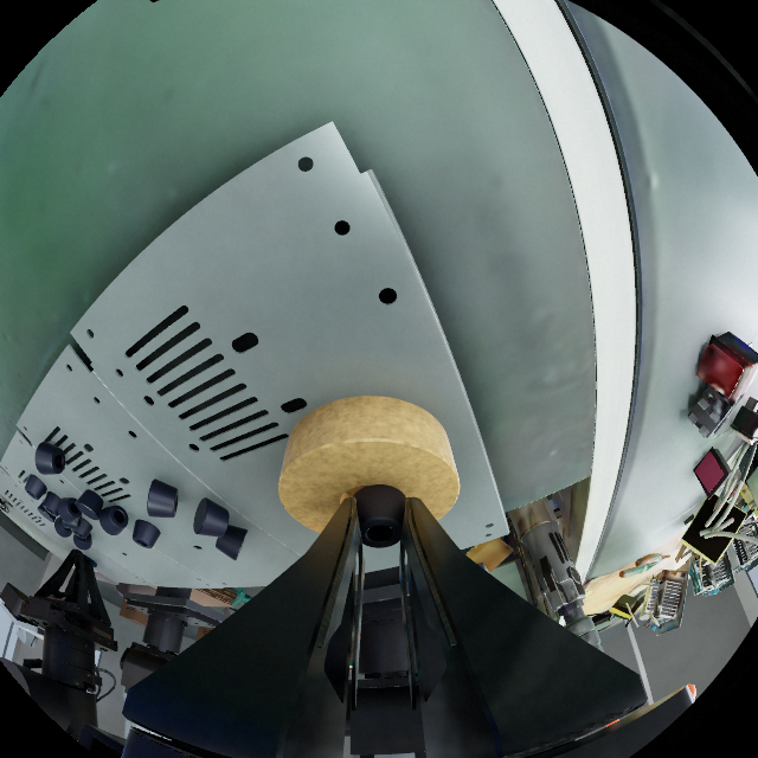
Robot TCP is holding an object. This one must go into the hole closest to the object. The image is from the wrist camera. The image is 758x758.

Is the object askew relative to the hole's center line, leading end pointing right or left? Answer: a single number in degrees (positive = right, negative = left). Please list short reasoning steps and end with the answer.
Leading end at (378, 504)
10 mm back along its center line: (379, 527)
If it were straight, that would be at (380, 531)
The difference has a component of 0.5 px left
At about 3.39 px/mm, that's 0.5 / 3.39 = 0.1 mm
Its back end leans asin(0.1 / 10) = 1° that way, so its leading end points right
Final answer: 1
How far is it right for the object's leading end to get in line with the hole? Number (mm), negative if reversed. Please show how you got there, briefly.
Leading end at (378, 504), hole at (369, 502)
Gap along the axis ≈ 3.1 mm
Pushed straight in, it lands at (378, 496)
Its miss has a component of 9.0 px right
Scale that way ≈ 3.07 px/mm
Offset = 9.0 / 3.07 = 2.9 mm
Final answer: -2.9
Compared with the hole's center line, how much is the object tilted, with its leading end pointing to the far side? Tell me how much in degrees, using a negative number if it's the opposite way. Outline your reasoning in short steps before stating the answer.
If it were straight, the object would be seen about 57° from end-on
It's seen about 45° from end-on
Its back end leans 57 - 45 = 12° to the near side, so its leading end points to the far side
Final answer: 12
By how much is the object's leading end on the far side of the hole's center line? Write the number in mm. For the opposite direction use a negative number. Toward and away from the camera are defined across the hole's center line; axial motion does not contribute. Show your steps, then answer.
Leading end at (378, 504), hole at (369, 502)
Gap along the axis ≈ 3.1 mm
Pushed straight in, it lands at (378, 496)
Its miss has a component of 5.0 px to the near side
Scale that way ≈ 1.65 px/mm
Offset = 5.0 / 1.65 = 3.0 mm
Final answer: -3.0
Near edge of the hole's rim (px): (368, 485)
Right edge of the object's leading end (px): (407, 503)
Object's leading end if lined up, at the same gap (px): (369, 510)
